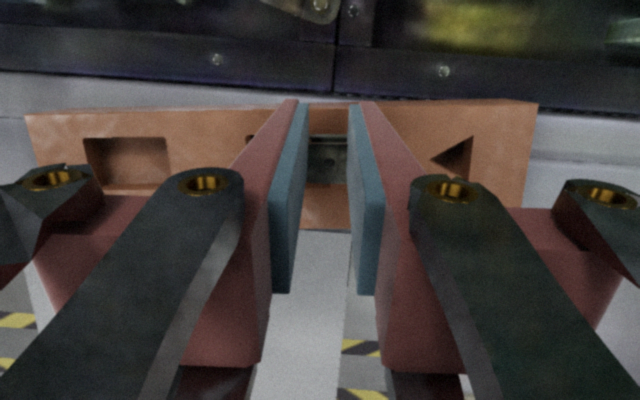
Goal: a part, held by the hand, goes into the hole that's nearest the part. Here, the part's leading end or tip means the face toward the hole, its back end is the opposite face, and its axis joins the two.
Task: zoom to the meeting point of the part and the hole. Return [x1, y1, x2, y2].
[190, 60, 430, 300]
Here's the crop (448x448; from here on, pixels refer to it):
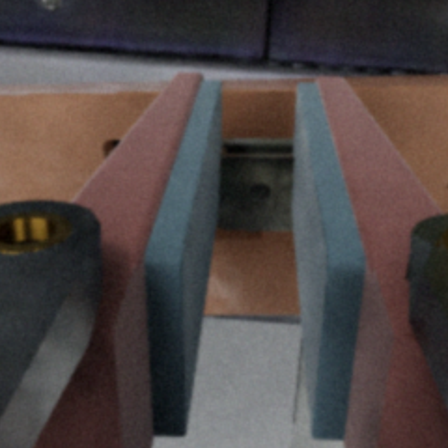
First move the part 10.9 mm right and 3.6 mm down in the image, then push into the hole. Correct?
Not yet. That move goes the wrong way. Swing the part's back end 3° up in the image, pivoting on its leading end. Move the part 10.9 mm left and 3.6 mm down in the image. Then push it straight in.
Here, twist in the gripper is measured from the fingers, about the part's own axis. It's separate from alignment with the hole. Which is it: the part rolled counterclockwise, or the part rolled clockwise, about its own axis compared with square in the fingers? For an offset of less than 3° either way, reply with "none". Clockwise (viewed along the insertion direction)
none
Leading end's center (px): (244, 174)
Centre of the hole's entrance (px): (185, 190)
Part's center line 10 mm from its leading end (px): (243, 189)
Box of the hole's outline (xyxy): [102, 137, 265, 240]
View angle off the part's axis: 15°
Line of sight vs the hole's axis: 15°
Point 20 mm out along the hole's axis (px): (170, 220)
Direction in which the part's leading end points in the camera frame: [0.02, -0.37, 0.93]
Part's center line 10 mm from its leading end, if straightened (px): (242, 186)
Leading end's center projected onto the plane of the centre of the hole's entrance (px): (244, 171)
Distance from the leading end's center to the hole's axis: 11.5 mm
